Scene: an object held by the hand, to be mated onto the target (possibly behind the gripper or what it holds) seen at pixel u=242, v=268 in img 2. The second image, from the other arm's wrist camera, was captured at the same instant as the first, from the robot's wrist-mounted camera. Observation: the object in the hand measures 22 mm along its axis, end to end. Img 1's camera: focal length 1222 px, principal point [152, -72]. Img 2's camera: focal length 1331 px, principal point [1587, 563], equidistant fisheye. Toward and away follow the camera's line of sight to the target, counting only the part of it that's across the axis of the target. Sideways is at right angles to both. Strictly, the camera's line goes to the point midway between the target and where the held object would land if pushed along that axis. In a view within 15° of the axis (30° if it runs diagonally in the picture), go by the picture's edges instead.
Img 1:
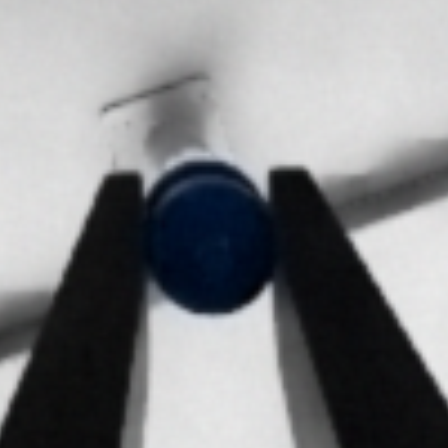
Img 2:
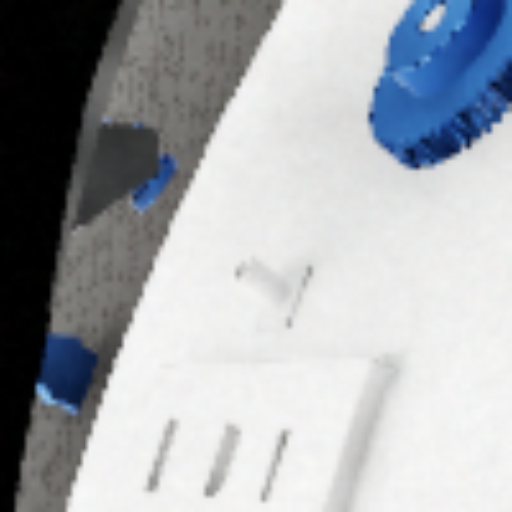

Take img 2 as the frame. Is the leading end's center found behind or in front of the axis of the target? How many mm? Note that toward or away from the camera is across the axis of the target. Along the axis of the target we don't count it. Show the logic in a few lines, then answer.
Img 2: leading end at [158, 186], target at [242, 268]
Img 1: leading end at [203, 223], target at [191, 174]
Let g be the gap along the axis, d the offset away from img 2's camera, and s the offset downward in img 2
s ≈ -3.6 mm
In img 2 it looks 30.7 mm out along the axis: 0.91 g + 0.42 d = 30.7
In img 1 it looks -2.2 mm across the axis (right is positive): -0.8 d - 0.6 s = -2.2
Solving: g = 31.2 mm, d = 5.4 mm
Final answer: Behind, 5.4 mm
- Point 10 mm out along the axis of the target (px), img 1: [207, 195]
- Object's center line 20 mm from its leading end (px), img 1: [216, 260]
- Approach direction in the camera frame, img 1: [-0.18, -0.09, 0.98]
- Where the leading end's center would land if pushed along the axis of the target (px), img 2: [242, 250]
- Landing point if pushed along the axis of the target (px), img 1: [153, 150]
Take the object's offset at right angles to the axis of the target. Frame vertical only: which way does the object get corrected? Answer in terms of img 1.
Toward the bottom
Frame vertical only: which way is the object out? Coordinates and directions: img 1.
Toward the top
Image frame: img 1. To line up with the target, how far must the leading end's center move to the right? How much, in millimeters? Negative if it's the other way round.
5.4
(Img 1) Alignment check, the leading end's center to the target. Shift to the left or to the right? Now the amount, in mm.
Right, 5.4 mm
